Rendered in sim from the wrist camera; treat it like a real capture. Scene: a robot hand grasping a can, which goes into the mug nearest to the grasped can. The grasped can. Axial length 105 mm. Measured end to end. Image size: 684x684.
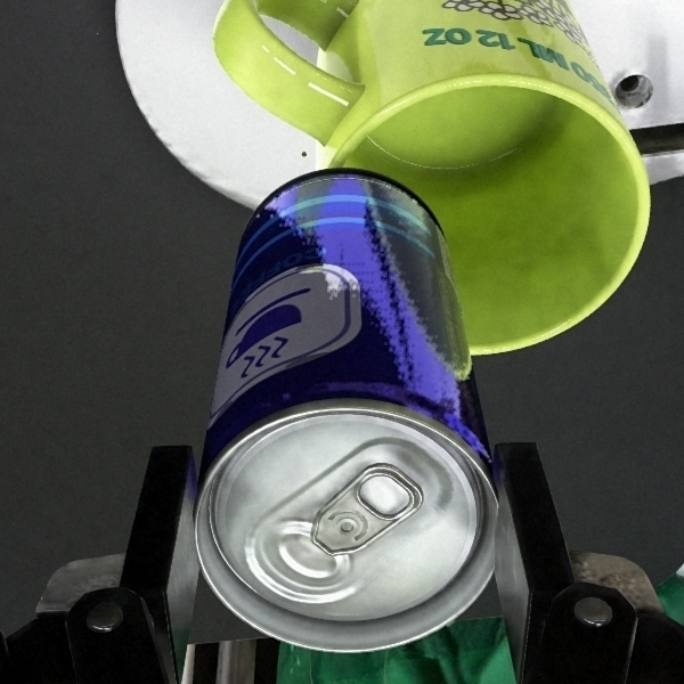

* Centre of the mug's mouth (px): (480, 228)
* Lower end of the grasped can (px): (342, 266)
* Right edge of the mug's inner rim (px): (640, 209)
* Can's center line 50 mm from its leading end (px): (344, 370)
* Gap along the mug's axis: 17 mm
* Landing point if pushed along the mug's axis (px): (341, 228)
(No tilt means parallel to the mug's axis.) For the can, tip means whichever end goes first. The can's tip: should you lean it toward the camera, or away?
toward
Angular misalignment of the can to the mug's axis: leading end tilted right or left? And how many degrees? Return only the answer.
Left, 1 degree
